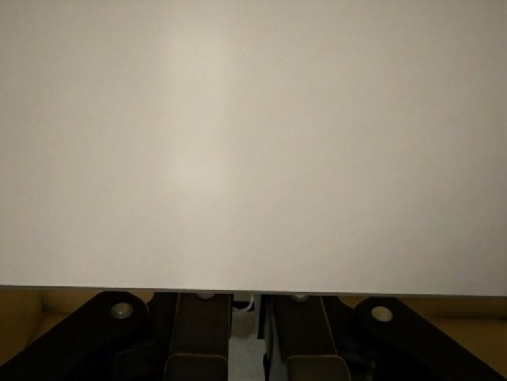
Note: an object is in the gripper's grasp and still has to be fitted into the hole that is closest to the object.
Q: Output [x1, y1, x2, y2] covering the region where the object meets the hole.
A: [180, 260, 280, 360]
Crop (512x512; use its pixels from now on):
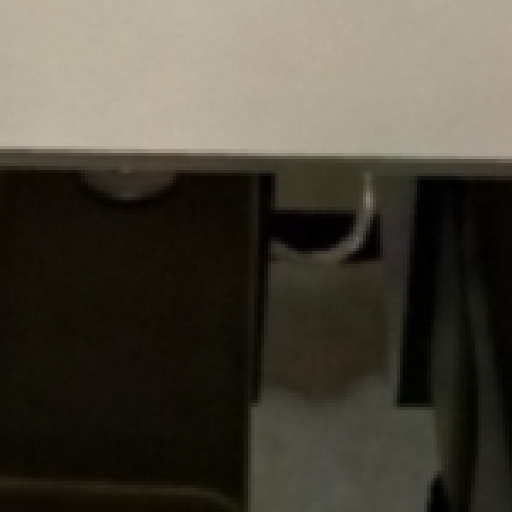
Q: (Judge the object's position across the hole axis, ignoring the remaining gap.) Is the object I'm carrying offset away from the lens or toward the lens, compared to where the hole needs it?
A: It's offset toward the lens.
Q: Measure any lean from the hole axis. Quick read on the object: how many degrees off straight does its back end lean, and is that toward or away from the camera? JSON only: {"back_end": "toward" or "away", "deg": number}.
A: {"back_end": "away", "deg": 8}
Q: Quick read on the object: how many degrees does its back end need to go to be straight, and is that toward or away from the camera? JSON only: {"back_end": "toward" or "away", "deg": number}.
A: {"back_end": "toward", "deg": 8}
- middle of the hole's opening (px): [296, 236]
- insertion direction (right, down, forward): [-0.07, 0.93, 0.37]
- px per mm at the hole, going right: 15.4
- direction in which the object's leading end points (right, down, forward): [-0.07, 0.97, 0.24]
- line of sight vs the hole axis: 56°
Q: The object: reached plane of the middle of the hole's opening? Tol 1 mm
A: yes
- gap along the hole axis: 0.5 mm
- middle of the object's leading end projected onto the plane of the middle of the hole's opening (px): [295, 274]
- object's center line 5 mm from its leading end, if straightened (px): [300, 199]
